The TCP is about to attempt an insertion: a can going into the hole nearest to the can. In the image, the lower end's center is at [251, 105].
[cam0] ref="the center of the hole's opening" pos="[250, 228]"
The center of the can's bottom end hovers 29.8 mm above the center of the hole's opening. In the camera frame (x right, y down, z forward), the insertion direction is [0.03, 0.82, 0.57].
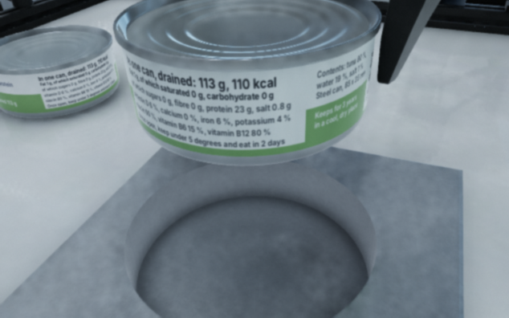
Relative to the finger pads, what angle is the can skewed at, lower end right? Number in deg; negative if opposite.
0

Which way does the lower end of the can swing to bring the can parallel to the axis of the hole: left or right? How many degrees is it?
0°

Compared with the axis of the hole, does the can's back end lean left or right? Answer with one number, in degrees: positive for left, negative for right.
0

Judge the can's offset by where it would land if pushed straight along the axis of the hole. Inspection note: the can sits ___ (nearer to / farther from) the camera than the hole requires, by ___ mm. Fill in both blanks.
Farther from, 34.0 mm

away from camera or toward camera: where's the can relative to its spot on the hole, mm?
away from camera, 34.0 mm
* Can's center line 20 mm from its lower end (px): [249, 54]
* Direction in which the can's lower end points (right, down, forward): [0.03, 0.82, 0.57]
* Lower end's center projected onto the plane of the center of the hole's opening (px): [253, 170]
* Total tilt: 0°
